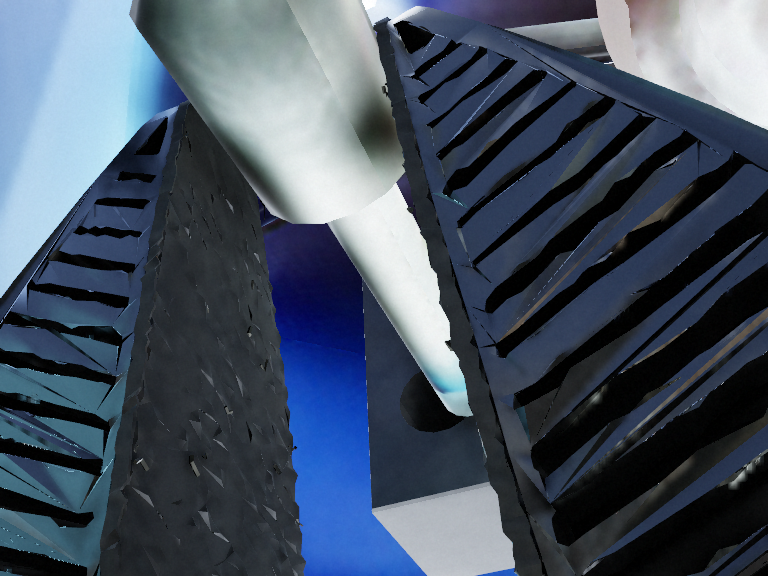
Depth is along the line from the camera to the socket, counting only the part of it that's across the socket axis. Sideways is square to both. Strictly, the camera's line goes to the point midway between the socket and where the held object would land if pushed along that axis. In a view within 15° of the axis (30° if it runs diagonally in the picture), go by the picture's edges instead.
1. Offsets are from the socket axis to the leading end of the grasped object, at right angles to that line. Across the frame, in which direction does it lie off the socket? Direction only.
right
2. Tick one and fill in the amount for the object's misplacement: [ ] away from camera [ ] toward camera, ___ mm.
Toward camera, 4 mm
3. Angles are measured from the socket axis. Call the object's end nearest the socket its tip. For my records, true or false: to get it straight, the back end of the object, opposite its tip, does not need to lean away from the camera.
False
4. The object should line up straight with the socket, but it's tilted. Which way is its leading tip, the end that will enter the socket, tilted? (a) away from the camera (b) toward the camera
a
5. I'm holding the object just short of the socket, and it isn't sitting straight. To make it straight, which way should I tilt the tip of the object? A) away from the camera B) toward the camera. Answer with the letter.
B
